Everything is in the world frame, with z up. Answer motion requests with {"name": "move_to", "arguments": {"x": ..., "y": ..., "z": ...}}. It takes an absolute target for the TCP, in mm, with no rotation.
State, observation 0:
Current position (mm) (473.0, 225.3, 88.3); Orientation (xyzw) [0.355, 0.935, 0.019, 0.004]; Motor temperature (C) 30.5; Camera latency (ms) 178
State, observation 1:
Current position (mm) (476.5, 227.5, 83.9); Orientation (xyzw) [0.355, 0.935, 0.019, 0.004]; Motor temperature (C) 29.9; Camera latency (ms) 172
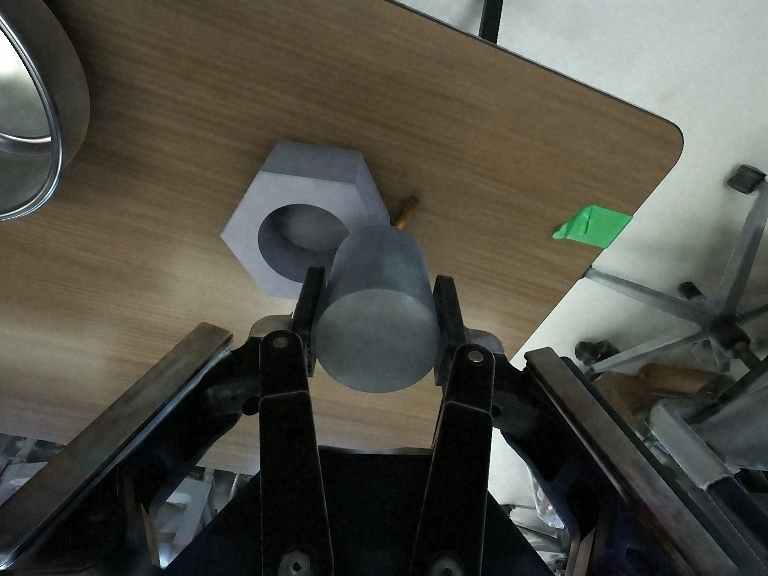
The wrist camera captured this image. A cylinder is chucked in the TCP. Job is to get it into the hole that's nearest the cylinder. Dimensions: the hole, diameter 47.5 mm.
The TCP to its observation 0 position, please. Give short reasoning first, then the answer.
Now at (476.5, 227.5, 83.9)
Move by (-3.5, -2.2, 4.4)
x: 476.5 - 3.5 = 473.0
y: 227.5 - 2.2 = 225.3
z: 83.9 + 4.4 = 88.3
Final answer: {"name": "move_to", "arguments": {"x": 473.0, "y": 225.3, "z": 88.3}}
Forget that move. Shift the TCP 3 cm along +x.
{"name": "move_to", "arguments": {"x": 506.5, "y": 227.5, "z": 83.9}}
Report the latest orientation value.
[0.355, 0.935, 0.019, 0.004]
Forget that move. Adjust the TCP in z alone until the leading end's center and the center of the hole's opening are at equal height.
{"name": "move_to", "arguments": {"x": 476.5, "y": 227.5, "z": 71.1}}
